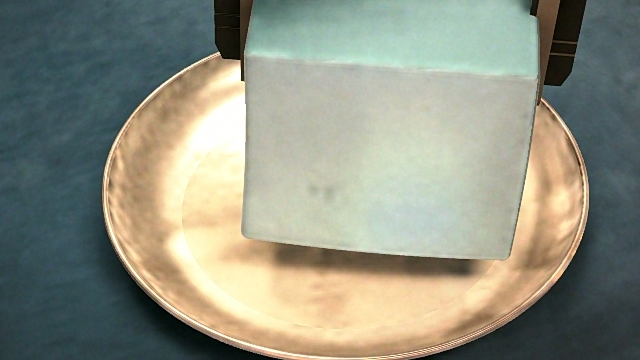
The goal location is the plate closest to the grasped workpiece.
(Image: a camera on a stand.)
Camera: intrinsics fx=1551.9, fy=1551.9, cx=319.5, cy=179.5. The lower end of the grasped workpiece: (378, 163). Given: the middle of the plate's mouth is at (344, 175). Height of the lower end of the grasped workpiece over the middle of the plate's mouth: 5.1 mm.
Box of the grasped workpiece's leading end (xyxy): [236, 71, 508, 267]
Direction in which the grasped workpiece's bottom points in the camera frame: [-0.03, 0.69, 0.72]
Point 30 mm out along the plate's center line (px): (345, 94)
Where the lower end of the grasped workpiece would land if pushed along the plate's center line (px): (378, 177)
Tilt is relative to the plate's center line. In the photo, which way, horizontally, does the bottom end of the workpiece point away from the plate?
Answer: Left
